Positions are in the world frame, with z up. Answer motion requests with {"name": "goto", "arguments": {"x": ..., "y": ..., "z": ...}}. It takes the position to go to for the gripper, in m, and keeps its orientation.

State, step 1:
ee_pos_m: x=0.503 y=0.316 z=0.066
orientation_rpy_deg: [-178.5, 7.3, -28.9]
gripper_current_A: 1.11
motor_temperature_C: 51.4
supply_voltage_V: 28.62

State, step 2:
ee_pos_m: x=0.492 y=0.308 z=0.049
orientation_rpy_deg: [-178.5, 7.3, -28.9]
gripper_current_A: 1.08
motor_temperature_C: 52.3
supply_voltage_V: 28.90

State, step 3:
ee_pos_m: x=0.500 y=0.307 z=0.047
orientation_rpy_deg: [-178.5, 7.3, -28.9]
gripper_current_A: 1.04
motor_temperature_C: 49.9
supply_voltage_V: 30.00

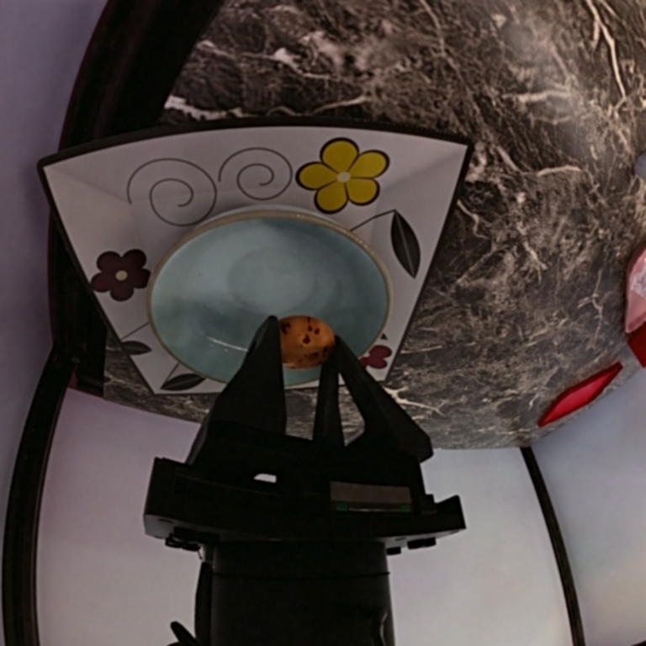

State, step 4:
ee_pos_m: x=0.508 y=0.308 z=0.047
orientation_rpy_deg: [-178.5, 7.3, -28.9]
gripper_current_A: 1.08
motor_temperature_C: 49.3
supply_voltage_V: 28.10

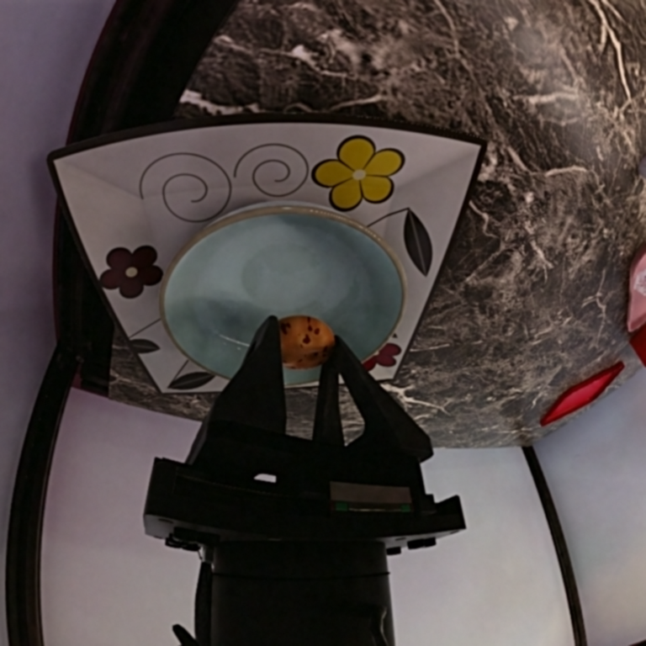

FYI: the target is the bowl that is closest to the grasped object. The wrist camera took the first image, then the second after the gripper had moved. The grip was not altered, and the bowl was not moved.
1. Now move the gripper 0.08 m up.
{"name": "goto", "arguments": {"x": 0.508, "y": 0.308, "z": 0.127}}
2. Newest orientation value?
[-178.5, 7.3, -28.9]
